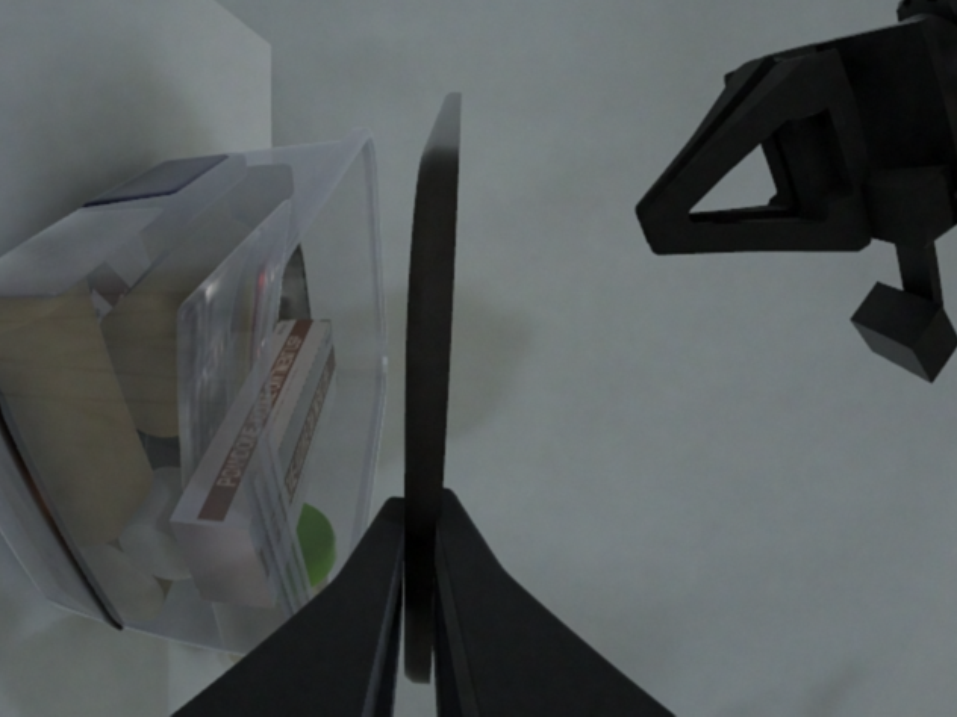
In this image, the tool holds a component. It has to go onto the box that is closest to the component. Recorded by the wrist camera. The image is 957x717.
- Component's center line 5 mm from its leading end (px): (447, 325)

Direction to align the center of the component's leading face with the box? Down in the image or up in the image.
Down

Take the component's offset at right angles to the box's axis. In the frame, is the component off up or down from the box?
up

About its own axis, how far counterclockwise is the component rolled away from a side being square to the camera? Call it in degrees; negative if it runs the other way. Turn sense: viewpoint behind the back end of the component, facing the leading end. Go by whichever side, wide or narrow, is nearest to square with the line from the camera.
+26.9
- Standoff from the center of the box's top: 23.7 mm

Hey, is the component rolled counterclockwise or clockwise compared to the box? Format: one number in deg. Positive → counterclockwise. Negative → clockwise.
-1.3

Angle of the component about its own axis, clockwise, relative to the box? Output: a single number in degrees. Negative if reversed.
+1.3
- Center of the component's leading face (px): (431, 324)

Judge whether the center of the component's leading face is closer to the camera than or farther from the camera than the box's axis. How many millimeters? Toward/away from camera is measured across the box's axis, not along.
Can't tell exactly from this view: somewhere between 11.0 mm closer and 4.0 mm farther. I'd look again from closer, or from another side.

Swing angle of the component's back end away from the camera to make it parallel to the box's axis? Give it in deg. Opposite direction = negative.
+0.9
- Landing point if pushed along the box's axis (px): (355, 325)
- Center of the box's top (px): (358, 358)
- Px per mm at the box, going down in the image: 3.1
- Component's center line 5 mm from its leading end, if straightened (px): (447, 324)
